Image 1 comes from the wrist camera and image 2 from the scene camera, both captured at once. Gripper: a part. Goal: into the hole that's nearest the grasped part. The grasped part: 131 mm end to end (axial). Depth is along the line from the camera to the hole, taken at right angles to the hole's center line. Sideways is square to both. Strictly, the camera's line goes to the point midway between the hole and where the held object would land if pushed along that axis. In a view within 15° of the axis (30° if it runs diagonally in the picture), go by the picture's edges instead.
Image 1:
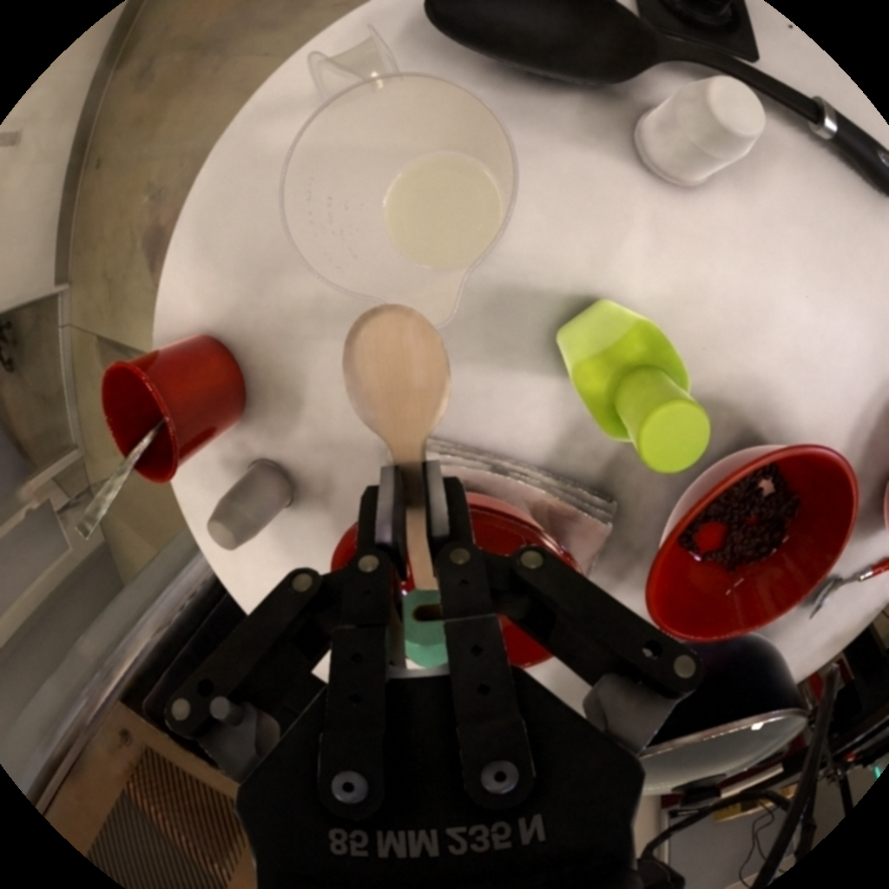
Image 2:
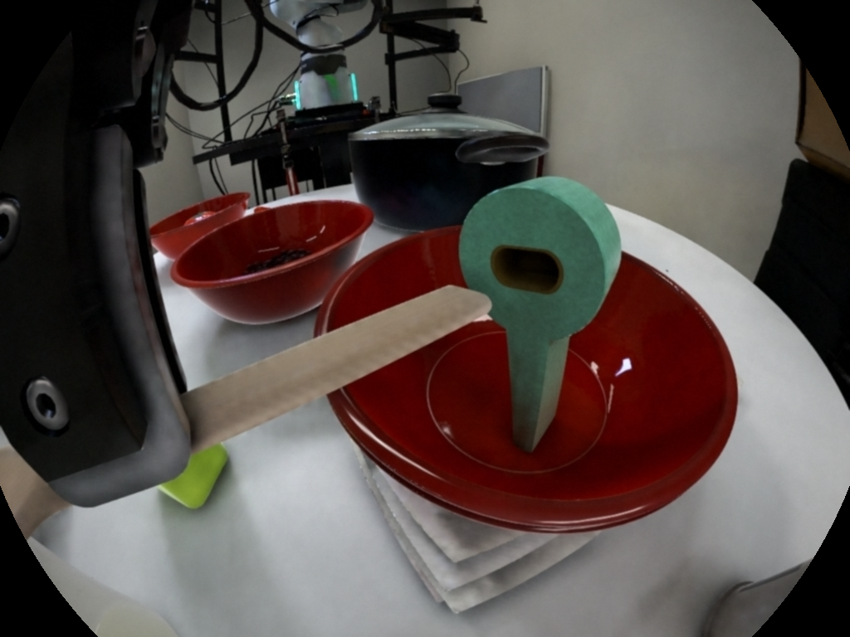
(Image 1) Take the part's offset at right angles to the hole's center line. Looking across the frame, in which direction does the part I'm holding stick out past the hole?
To the right.
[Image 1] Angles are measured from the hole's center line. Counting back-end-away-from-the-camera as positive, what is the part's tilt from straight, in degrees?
-9 degrees
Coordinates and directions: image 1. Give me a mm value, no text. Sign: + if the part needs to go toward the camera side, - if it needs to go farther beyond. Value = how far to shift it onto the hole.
-1.9
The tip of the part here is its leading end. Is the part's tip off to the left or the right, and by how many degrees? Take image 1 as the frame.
The left, 4°
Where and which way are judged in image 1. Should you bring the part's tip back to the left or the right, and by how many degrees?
The right, 4°
